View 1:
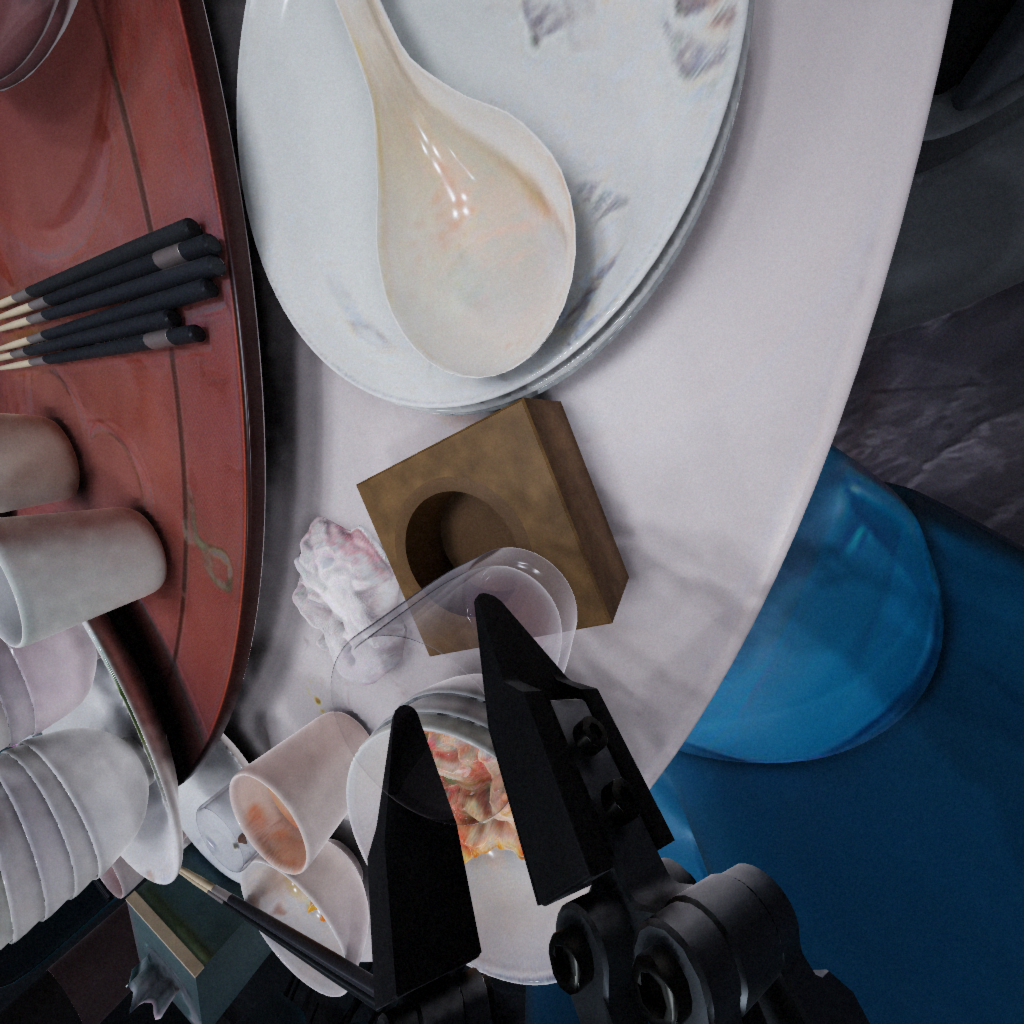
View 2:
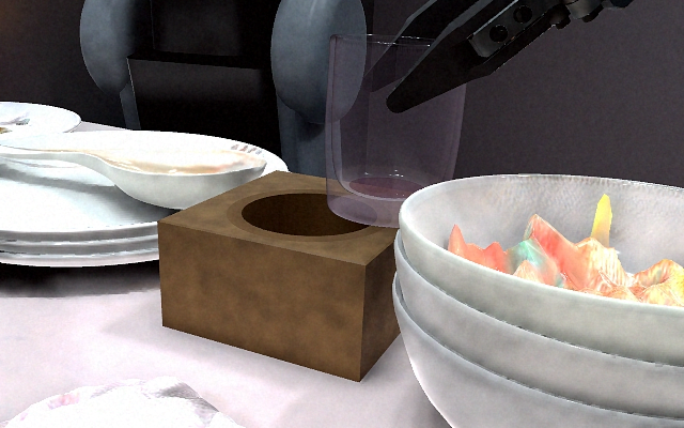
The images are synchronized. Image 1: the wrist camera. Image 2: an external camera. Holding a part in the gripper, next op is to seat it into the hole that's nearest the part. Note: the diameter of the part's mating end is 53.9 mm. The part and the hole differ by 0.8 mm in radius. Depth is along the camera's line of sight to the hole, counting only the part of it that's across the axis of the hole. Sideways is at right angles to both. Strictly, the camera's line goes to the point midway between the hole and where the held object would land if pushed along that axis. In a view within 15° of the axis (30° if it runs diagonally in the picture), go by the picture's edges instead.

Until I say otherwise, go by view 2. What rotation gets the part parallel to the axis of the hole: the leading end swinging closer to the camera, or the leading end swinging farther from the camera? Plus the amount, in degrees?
Farther, 1°
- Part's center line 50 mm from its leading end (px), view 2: (395,89)
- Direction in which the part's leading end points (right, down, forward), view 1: [0.38, -0.23, 0.89]
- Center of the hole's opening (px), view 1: (458,556)
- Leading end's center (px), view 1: (518,604)
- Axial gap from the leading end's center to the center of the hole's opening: 0.7 mm
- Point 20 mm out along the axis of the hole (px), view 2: (310,165)
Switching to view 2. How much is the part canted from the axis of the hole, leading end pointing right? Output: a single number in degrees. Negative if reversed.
-1
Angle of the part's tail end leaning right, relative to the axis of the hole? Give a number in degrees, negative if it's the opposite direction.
+1
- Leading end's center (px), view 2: (385,209)
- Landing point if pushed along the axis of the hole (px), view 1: (518,603)
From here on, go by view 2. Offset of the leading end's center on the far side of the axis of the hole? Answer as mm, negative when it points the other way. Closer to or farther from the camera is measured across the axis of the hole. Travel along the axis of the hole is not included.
+6.6
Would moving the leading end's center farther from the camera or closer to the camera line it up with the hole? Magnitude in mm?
Closer, 6.6 mm
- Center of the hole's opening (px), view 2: (309,212)
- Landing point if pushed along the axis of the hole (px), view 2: (385,210)
